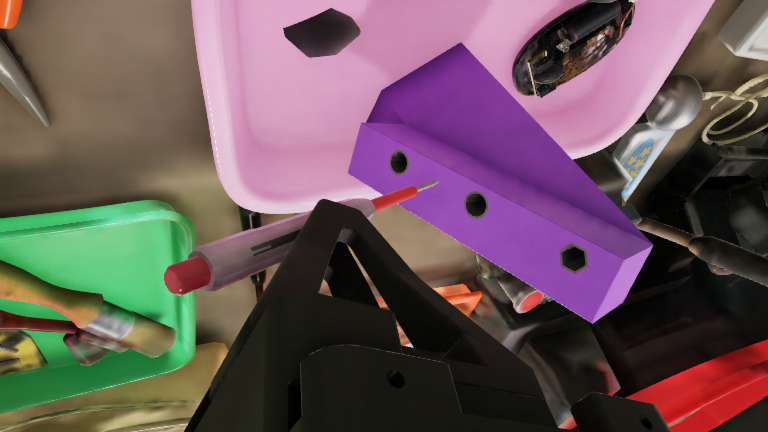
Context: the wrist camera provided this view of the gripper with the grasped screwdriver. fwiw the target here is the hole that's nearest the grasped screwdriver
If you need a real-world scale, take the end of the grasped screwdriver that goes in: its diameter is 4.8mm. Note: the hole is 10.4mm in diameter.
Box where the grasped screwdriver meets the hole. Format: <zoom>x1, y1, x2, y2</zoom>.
<zoom>370, 100, 510, 240</zoom>
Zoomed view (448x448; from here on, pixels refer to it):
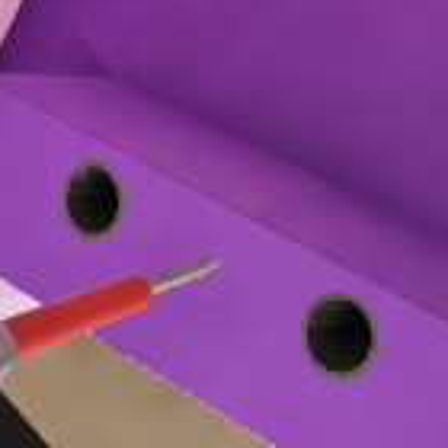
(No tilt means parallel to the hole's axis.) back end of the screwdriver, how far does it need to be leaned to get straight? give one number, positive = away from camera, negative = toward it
+6.8°
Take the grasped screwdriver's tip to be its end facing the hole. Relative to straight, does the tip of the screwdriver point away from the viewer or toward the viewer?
away
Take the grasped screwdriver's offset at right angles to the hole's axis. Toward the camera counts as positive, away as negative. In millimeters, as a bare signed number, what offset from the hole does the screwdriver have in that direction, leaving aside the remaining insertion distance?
-9.6
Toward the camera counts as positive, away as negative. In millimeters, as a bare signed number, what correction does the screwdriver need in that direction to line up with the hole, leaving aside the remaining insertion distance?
9.6
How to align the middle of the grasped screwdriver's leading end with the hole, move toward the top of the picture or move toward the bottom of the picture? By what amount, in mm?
12.3 mm down
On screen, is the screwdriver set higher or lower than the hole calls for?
higher
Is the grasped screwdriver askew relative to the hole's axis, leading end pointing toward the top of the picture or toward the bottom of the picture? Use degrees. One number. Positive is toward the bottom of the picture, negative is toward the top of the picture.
-8.0
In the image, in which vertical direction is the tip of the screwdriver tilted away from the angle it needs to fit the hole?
Up
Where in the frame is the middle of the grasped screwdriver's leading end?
(218, 260)
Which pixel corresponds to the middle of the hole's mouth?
(338, 335)
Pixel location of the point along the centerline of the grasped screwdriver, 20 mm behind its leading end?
(144, 288)
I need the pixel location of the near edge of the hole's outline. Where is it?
(371, 332)
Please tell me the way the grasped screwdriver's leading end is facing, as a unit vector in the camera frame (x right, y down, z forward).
[0.55, -0.23, 0.80]
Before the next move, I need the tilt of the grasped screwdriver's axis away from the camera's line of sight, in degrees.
29.6
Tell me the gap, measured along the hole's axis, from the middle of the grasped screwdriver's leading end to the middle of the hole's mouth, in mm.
12.4
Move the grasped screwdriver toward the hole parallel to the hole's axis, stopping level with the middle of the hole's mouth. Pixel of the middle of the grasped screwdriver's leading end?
(270, 255)
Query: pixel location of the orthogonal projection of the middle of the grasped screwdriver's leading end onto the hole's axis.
(288, 344)
